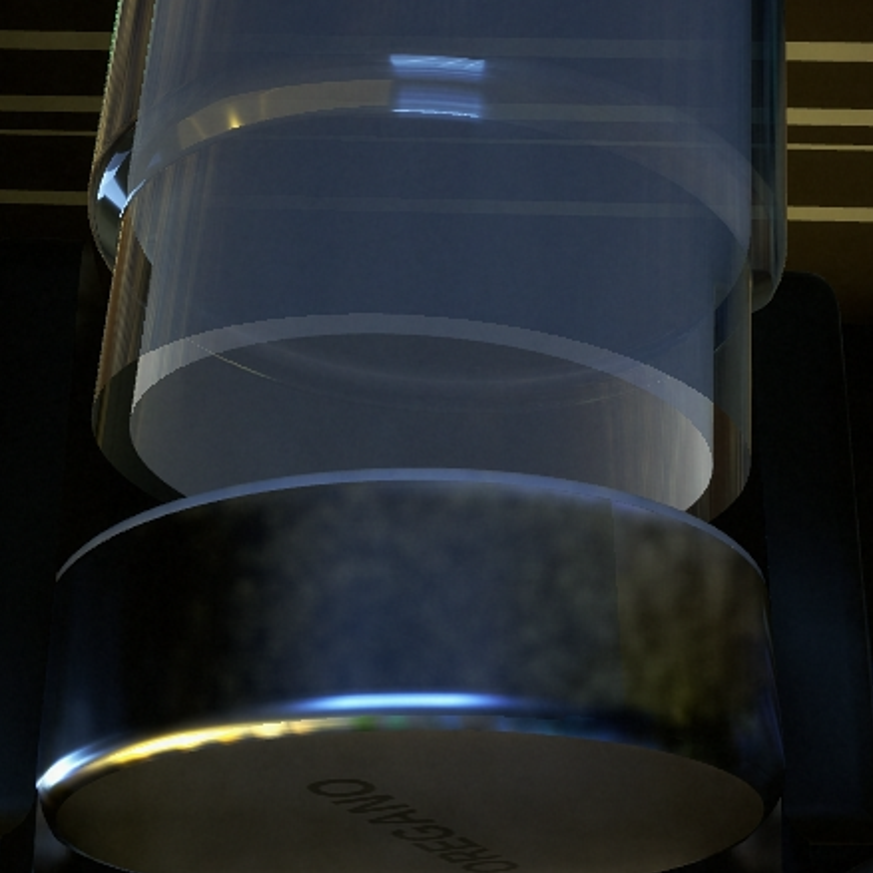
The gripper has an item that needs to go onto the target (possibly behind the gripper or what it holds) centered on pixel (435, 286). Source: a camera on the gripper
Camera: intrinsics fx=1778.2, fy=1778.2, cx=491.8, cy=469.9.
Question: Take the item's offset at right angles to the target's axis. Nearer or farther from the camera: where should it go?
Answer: nearer
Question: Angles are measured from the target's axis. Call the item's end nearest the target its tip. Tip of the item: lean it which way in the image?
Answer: Right
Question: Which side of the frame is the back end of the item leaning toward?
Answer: Right
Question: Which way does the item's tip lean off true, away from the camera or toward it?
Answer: Away
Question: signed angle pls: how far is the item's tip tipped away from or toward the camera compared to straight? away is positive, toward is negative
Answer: +3.1°
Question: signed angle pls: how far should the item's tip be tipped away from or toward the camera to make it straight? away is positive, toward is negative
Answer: -3.1°
